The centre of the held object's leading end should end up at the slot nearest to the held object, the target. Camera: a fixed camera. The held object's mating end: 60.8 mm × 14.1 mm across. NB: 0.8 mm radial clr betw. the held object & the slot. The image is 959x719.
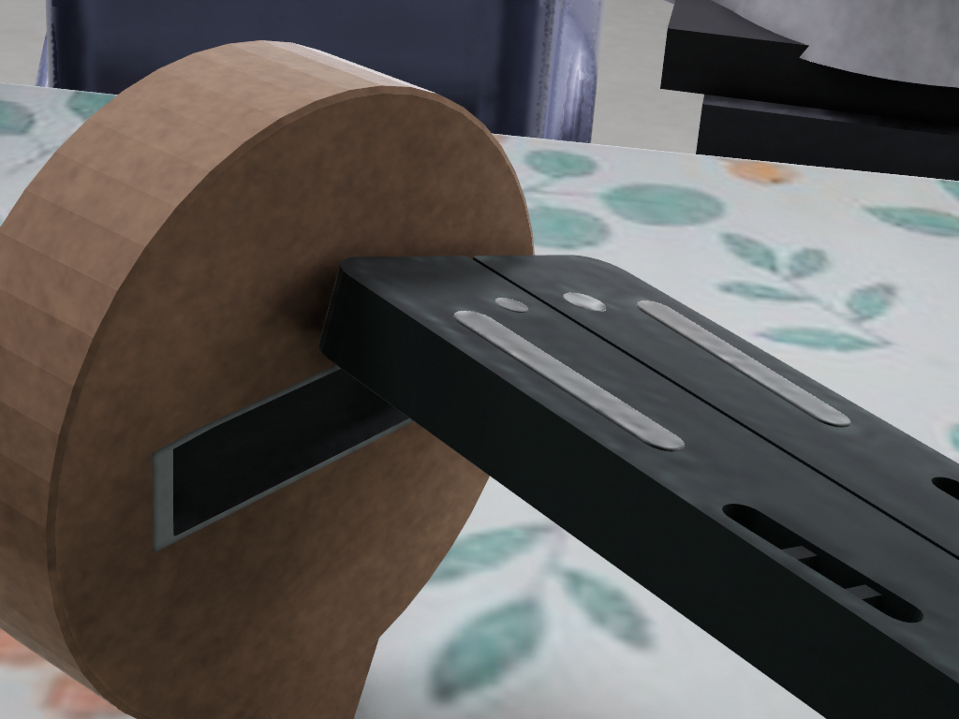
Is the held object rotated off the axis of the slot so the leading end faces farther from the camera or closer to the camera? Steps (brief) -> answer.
If it were straight, the held object would be seen about 56° from end-on
It's seen about 49° from end-on
Its back end leans 56 - 49 = 7° closer to the camera, so its leading end points farther from the camera
Final answer: farther
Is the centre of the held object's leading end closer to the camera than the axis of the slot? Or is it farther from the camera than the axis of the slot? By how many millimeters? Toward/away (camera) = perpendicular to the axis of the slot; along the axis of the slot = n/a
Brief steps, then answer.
Leading end at [457, 294], slot at [322, 420]
Gap along the axis ≈ 5.7 mm
Pushed straight in, it lands at [430, 282]
Its miss has a component of 38.5 px farther from the camera
Scale that way ≈ 3.67 px/mm
Offset = 38.5 / 3.67 = 10.5 mm
Final answer: 10.5 mm farther
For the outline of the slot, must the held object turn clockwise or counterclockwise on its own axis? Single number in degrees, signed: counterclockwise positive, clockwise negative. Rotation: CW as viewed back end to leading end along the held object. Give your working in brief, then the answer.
Across its leading end, its midline runs from [446, 333] to [468, 255]
Matched to the slot, that would run from [453, 331] to [461, 256]
So it's rolled about 13° clockwise
Final answer: 13
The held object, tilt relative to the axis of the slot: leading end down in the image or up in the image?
up
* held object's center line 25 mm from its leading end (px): [561, 361]
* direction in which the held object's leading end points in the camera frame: [-0.64, -0.43, 0.63]
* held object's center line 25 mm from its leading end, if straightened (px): [580, 348]
